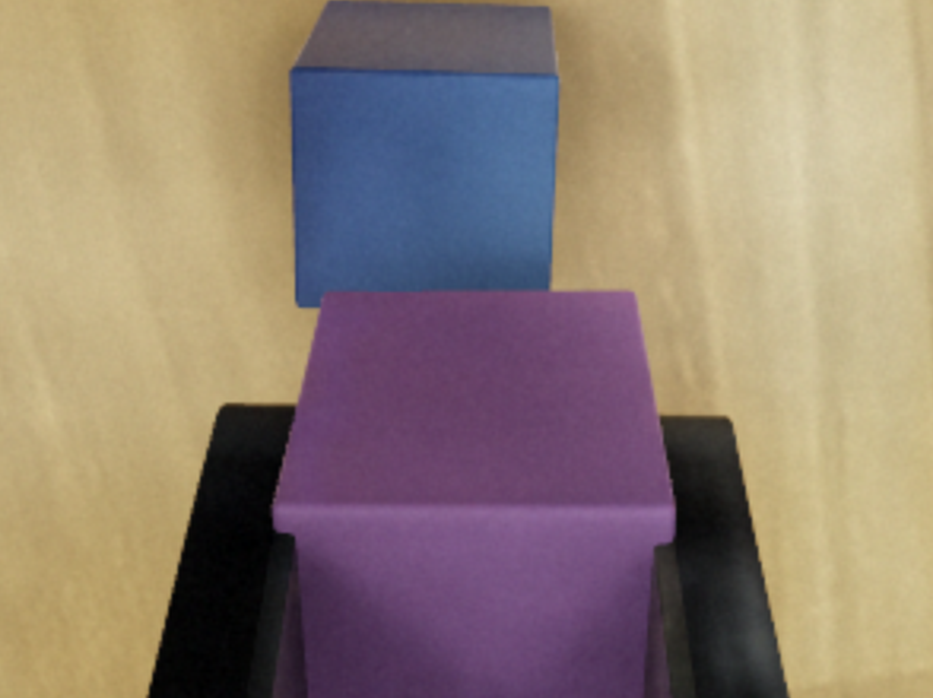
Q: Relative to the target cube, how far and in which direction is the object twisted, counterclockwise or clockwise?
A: It's twisted 2° counterclockwise.
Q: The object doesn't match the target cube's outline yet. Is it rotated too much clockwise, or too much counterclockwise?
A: It's rotated too much counterclockwise.
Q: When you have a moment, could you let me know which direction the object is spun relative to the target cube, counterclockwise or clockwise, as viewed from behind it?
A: Counterclockwise
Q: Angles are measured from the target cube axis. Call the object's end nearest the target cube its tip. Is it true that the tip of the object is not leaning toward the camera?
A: No
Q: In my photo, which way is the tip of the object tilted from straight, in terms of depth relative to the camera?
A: Toward the camera
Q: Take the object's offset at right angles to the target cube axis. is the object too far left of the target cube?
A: no
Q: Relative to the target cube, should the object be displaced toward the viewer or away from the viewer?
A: Toward the viewer
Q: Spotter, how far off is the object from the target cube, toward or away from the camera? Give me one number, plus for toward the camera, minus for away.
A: -11 mm
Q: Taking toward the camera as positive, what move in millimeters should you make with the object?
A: 11 mm
